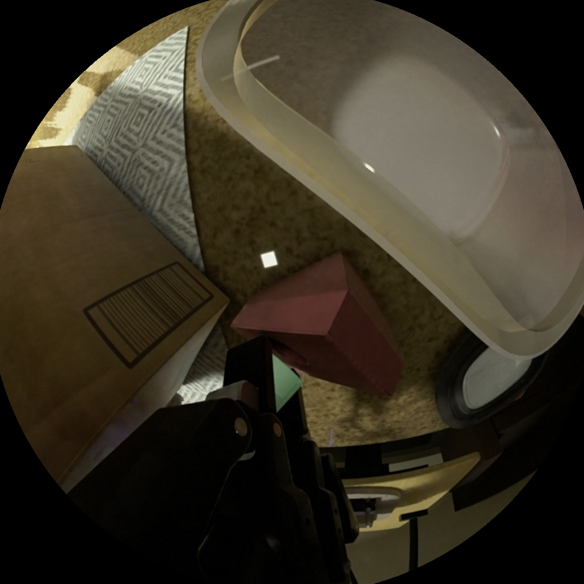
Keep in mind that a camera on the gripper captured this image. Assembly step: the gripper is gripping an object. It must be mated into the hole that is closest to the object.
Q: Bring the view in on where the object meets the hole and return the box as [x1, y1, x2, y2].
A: [230, 290, 350, 410]
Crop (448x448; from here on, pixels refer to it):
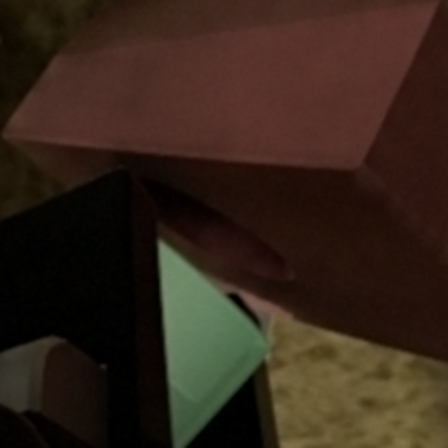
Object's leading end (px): (202, 287)
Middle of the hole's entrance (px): (206, 230)
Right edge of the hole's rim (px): (292, 279)
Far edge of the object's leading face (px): (197, 295)
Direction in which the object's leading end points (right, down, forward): [0.66, -0.65, 0.38]
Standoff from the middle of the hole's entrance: 7.0 mm
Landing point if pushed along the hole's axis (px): (228, 243)
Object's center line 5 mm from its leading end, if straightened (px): (183, 320)

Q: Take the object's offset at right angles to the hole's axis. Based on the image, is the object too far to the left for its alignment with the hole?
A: No

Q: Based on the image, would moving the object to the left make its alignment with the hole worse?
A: No

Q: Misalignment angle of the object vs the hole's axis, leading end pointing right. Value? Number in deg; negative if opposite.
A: +12

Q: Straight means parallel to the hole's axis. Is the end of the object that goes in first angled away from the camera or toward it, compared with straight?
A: toward
